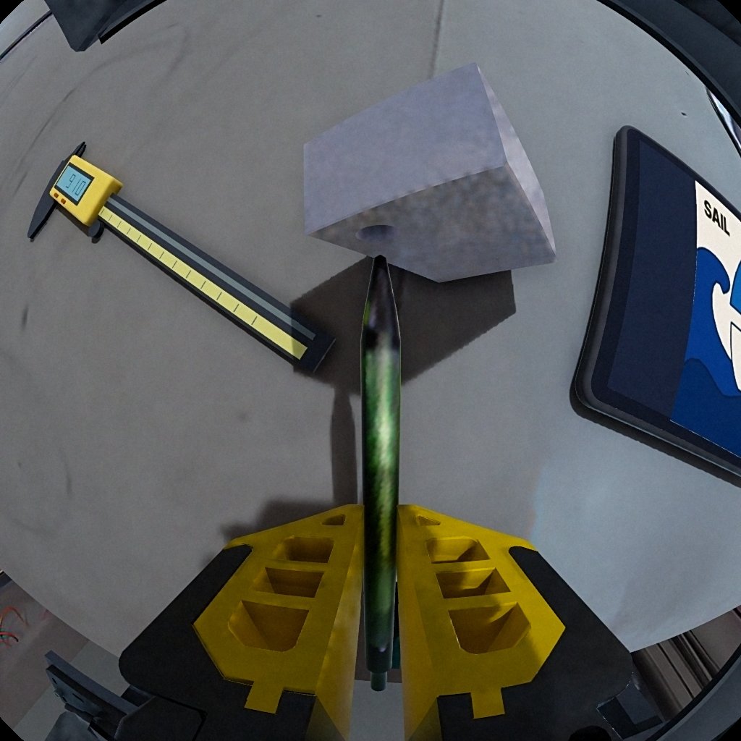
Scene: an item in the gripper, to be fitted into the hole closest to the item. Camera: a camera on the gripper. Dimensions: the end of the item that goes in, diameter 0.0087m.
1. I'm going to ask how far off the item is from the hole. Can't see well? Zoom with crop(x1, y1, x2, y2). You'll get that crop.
crop(290, 160, 500, 370)
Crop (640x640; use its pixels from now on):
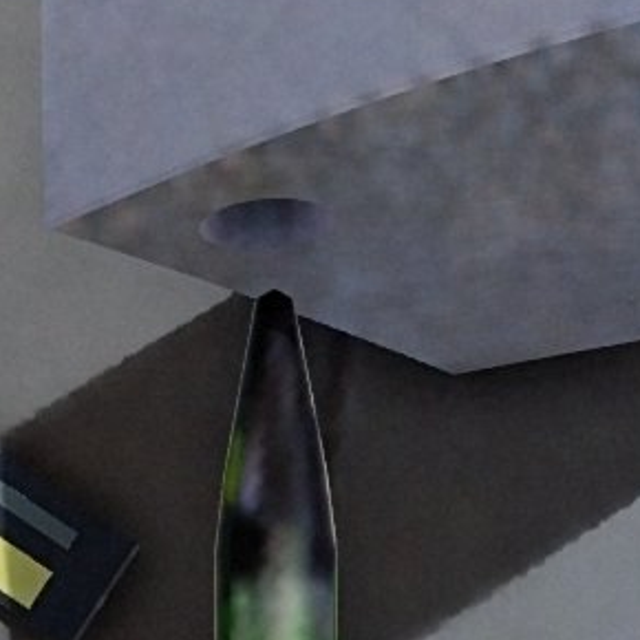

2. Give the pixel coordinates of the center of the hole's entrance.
(266, 225)

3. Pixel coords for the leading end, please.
(274, 287)

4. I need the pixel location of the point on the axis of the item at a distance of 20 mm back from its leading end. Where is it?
(276, 538)

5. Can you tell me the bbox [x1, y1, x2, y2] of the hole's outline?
[198, 198, 335, 249]

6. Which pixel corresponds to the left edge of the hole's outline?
(198, 231)

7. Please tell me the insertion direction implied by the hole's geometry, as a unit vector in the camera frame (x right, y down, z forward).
[-0.08, -1.00, 0.00]

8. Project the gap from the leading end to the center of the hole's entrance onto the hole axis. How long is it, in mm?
5.3 mm

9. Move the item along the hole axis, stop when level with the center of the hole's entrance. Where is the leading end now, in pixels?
(268, 226)

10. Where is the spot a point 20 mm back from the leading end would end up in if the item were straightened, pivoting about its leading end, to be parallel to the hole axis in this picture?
(295, 536)

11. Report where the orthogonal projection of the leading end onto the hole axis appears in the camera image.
(272, 286)

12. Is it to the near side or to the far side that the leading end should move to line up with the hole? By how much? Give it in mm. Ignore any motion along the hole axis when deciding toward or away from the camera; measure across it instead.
near side, 0.3 mm

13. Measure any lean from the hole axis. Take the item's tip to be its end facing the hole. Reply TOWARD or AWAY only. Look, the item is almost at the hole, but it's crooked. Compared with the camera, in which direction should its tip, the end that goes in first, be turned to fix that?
AWAY

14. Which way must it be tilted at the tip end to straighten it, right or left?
left

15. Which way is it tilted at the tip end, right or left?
right
